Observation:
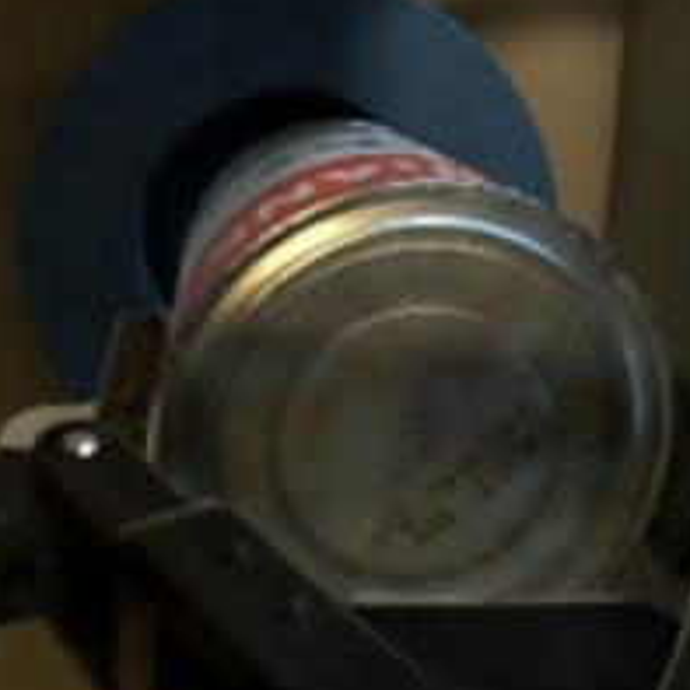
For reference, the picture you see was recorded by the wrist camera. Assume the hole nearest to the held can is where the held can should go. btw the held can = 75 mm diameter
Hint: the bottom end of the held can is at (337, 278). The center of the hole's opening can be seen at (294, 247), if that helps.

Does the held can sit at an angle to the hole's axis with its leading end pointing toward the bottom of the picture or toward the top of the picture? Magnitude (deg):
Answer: 0°
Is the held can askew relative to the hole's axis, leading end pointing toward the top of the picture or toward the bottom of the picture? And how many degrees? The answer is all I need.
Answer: 0°
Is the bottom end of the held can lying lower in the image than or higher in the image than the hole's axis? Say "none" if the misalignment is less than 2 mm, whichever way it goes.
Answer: Lower
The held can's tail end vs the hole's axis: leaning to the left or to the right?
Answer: Left
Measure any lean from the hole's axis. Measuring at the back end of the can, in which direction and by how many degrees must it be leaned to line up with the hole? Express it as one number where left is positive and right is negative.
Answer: -2°
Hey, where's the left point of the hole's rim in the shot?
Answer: (135, 249)
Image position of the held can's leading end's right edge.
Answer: (490, 277)
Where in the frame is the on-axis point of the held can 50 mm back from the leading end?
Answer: (365, 334)
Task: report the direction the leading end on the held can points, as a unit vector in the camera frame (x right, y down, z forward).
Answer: [-0.03, -0.26, 0.97]
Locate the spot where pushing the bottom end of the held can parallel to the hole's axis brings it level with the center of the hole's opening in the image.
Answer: (335, 275)
